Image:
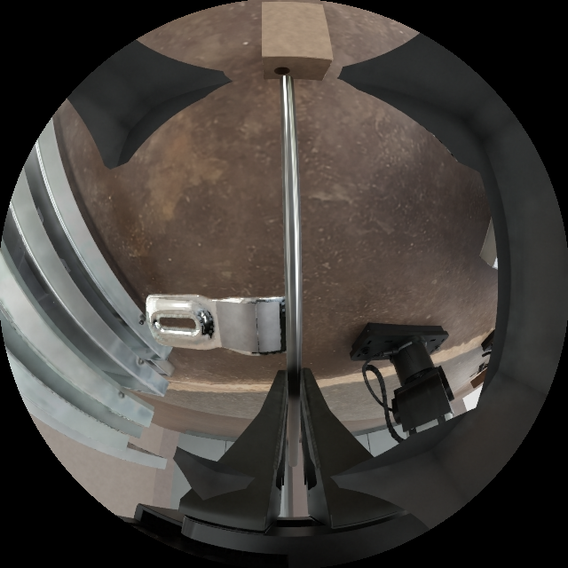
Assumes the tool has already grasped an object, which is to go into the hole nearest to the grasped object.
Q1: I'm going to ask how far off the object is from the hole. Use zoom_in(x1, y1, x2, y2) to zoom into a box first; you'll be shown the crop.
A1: zoom_in(250, 50, 350, 150)
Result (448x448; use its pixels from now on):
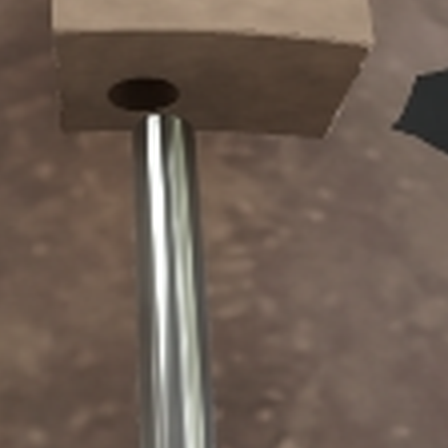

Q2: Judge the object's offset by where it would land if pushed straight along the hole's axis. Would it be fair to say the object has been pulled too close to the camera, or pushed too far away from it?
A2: pulled

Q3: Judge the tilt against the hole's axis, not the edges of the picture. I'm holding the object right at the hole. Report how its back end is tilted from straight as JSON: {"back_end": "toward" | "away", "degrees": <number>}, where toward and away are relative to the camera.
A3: {"back_end": "toward", "degrees": 15}

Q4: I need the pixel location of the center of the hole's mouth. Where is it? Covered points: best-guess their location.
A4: (143,94)

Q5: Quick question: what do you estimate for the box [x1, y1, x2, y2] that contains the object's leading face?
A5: [131, 108, 194, 147]

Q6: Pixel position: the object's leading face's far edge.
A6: (163,147)

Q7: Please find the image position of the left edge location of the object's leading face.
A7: (131,129)

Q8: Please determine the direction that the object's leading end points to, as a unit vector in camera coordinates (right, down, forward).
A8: [-0.03, -0.98, -0.19]

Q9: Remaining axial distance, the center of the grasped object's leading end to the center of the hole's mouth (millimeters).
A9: 7.1 mm

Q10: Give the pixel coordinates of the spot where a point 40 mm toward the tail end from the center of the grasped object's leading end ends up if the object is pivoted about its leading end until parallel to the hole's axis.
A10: (175,402)

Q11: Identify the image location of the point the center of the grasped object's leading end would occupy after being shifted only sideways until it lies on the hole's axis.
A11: (145,134)

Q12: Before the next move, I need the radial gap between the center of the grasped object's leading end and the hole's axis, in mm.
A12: 2.6 mm
